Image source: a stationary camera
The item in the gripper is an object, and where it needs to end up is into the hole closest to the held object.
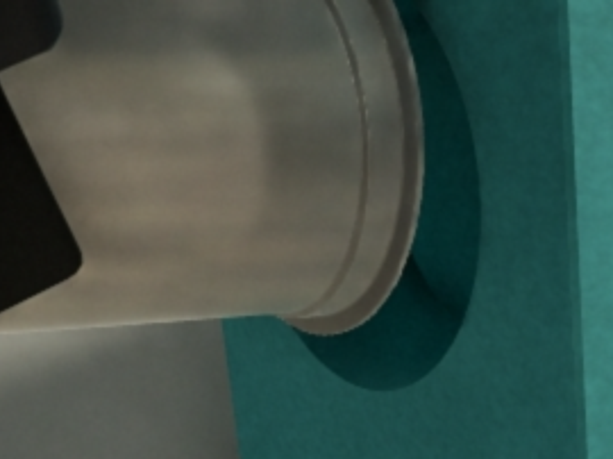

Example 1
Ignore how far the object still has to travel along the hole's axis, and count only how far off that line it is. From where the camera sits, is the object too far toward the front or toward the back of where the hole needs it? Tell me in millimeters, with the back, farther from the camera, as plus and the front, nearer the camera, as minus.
+1.9 mm
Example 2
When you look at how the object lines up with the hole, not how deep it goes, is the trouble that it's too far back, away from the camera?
Yes
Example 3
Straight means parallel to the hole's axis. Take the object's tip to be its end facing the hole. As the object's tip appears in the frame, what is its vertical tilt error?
Tip tilted down
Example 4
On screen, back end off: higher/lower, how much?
Higher, 2.1°
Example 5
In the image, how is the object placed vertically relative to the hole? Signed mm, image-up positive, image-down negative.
+6.8 mm
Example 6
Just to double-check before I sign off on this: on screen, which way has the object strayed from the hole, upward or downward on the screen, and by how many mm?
Upward, 6.8 mm
